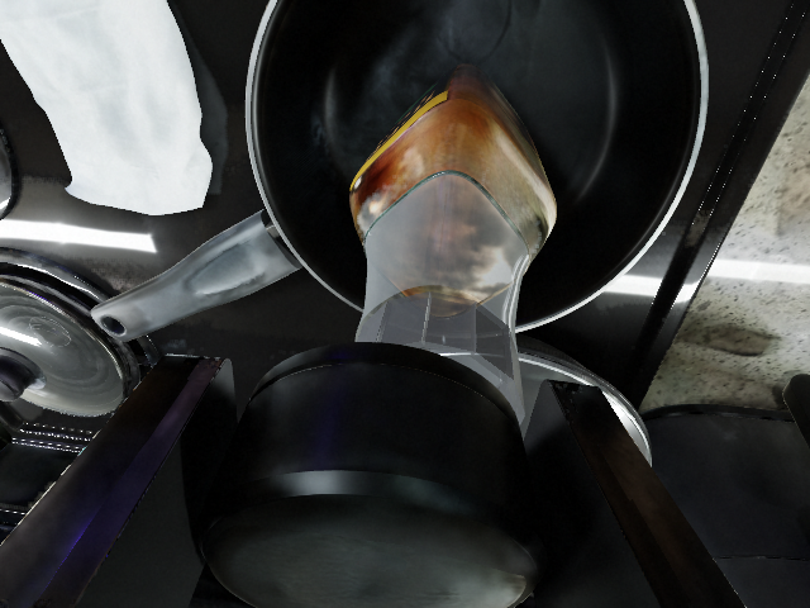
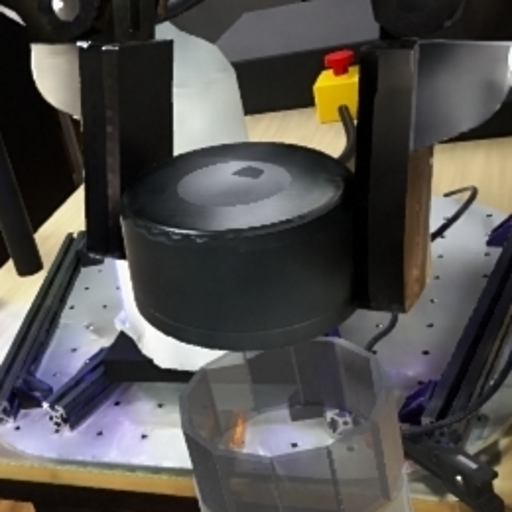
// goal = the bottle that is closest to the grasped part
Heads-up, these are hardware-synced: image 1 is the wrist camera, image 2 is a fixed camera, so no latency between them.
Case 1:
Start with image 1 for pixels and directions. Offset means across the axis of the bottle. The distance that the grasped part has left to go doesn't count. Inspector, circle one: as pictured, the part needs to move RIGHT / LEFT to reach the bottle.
Right
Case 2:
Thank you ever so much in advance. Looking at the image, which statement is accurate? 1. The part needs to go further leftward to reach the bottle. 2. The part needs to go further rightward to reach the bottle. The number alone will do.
2
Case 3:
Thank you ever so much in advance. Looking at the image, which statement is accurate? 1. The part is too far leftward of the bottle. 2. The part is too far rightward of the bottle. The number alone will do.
1
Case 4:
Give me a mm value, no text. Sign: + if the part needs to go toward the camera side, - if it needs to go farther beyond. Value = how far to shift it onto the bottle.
-9.8
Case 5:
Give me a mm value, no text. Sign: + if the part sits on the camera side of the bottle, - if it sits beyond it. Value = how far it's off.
9.8
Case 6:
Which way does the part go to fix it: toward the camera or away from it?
Away from the camera, 9.8 mm.
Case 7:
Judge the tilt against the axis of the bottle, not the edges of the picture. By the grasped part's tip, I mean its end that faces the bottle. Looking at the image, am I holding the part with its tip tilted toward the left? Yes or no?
Yes
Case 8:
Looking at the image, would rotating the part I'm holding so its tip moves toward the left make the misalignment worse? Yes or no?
Yes
